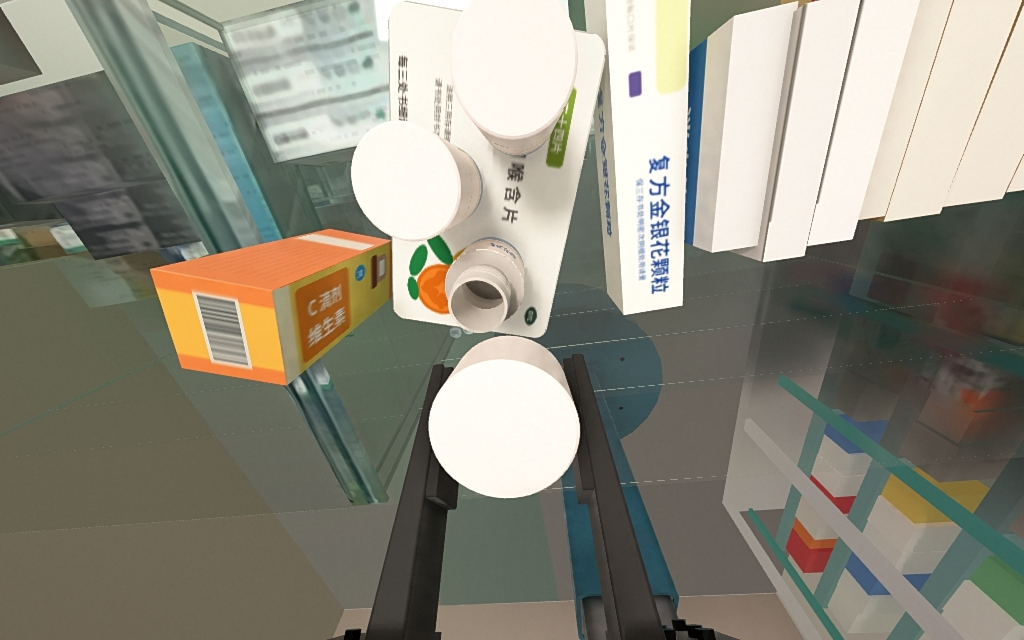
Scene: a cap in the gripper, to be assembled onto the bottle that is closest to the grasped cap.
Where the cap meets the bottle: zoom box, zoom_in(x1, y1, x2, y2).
zoom_in(350, 170, 670, 490)
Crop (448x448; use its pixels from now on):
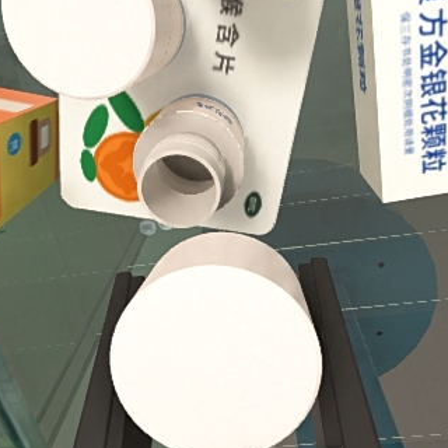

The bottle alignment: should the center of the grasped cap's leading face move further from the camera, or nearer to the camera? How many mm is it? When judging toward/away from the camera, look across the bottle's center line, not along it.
14.2 mm nearer

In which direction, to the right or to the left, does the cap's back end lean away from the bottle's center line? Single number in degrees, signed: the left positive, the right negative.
4

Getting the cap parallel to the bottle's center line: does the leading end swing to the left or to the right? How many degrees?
4° left

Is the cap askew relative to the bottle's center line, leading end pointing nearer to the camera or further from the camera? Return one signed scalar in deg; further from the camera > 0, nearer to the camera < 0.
13

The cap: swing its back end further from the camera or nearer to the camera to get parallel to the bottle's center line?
further

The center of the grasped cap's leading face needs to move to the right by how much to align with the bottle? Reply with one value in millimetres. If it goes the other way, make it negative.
-18.7

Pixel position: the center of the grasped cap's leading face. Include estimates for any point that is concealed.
[223, 310]

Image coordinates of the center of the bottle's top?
[178, 190]

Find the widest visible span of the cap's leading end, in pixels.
162

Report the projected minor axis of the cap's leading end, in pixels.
150

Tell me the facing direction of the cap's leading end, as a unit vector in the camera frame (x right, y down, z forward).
[0.05, -0.19, 0.98]

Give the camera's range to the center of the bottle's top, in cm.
13.2 cm

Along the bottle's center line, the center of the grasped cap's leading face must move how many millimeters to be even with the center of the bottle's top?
35.6 mm

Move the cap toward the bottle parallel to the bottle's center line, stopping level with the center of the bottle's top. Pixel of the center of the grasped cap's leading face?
[228, 242]
